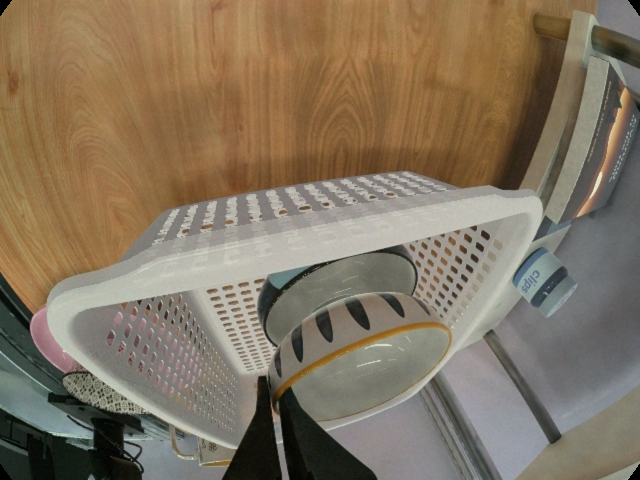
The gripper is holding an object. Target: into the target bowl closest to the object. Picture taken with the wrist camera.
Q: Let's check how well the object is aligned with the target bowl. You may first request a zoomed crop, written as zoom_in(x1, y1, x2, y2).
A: zoom_in(190, 170, 470, 450)
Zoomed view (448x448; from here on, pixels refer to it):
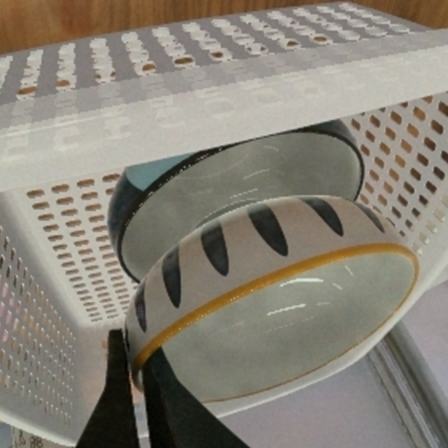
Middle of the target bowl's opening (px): (249, 228)
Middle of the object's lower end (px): (239, 239)
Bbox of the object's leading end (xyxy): [180, 196, 294, 274]
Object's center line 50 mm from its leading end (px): (284, 340)
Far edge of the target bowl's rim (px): (269, 274)
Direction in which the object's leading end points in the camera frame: [-0.28, -0.56, 0.78]
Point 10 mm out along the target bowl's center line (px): (258, 246)
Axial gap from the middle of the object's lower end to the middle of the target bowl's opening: 3.2 mm
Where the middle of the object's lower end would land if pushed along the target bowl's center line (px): (236, 233)
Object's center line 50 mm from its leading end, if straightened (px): (285, 342)

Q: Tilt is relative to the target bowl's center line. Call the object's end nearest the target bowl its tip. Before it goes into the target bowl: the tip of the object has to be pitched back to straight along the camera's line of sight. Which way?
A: Toward the lens

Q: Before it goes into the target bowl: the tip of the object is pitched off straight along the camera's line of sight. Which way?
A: Away from the lens

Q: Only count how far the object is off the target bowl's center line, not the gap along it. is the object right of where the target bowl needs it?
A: no

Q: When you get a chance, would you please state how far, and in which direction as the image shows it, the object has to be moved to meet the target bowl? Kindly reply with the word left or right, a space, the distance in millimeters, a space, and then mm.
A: right 6.0 mm
